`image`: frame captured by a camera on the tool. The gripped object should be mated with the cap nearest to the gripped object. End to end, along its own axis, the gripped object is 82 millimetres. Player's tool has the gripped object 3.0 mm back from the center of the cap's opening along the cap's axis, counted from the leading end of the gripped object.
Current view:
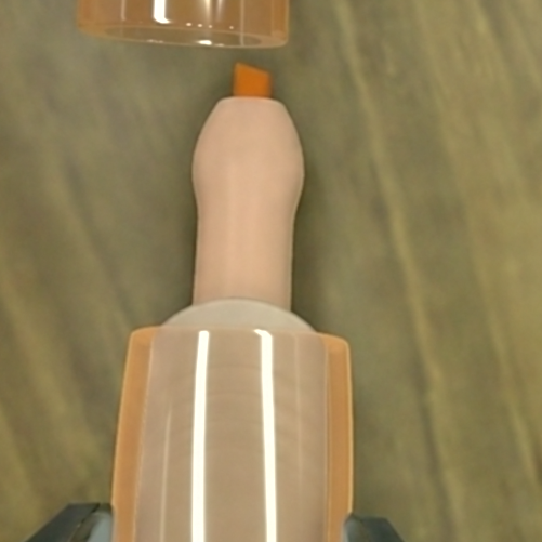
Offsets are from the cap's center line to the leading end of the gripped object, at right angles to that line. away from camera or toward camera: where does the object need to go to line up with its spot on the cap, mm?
away from camera, 2 mm
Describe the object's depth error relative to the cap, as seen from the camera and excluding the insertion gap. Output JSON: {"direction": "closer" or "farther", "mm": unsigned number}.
{"direction": "closer", "mm": 2}
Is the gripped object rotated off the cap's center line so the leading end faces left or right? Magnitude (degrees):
right, 1°
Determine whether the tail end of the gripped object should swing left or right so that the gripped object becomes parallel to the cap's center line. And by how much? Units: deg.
right, 1°
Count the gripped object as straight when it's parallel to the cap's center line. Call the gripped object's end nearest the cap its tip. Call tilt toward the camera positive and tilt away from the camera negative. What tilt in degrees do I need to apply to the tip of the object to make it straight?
+16°
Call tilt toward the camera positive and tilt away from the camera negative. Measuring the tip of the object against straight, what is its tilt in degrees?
-16°
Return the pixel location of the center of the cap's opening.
[182, 36]
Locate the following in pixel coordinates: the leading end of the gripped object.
[252, 64]
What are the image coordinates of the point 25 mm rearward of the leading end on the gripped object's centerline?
[243, 269]
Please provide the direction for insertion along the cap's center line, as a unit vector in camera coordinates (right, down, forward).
[0.05, -0.99, -0.14]
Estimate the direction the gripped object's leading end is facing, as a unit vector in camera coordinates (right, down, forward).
[0.03, -0.99, 0.14]
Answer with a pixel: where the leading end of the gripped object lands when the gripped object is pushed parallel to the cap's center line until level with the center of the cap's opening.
[253, 38]
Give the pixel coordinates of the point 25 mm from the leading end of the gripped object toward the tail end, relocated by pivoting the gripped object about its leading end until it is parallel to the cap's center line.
[243, 275]
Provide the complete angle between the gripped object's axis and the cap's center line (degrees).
16°
